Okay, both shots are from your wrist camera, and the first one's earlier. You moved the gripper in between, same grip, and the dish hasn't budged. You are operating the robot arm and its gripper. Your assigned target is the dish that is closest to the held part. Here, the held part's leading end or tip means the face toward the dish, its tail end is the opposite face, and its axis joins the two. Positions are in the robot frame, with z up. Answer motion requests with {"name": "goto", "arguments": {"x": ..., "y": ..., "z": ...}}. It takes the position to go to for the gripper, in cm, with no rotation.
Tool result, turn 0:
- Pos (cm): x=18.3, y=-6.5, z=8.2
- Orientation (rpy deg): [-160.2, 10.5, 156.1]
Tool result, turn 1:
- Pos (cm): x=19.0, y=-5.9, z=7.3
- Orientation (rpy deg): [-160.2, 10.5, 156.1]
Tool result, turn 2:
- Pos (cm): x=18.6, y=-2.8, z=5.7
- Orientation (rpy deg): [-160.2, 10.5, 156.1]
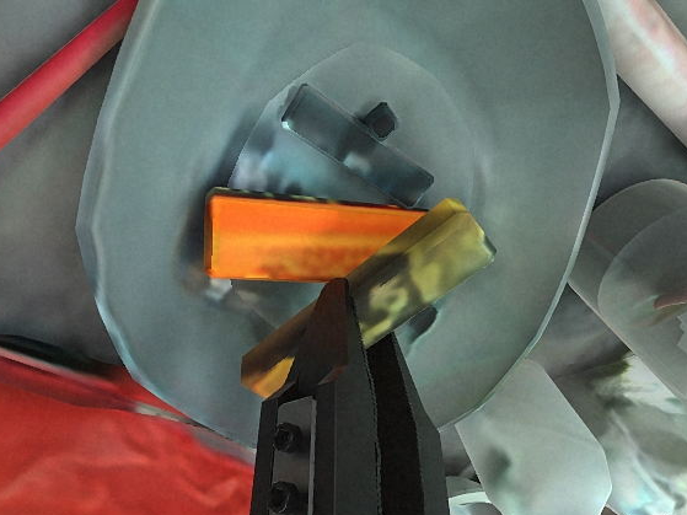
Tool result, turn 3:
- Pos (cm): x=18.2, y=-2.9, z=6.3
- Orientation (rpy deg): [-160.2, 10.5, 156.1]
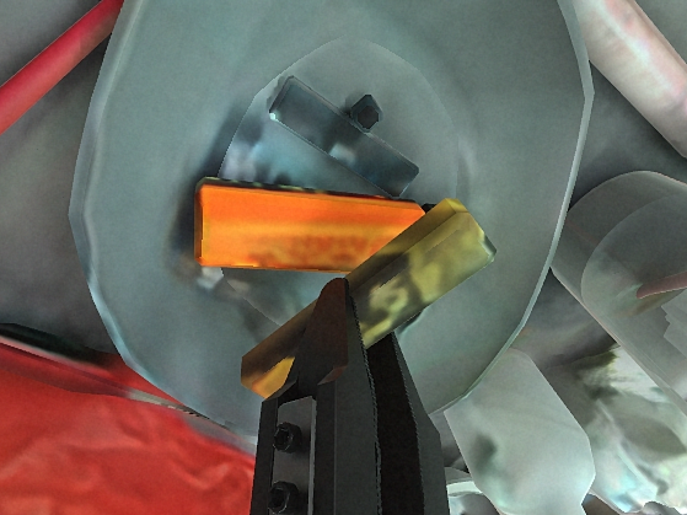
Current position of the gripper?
x=18.2, y=-2.9, z=6.3
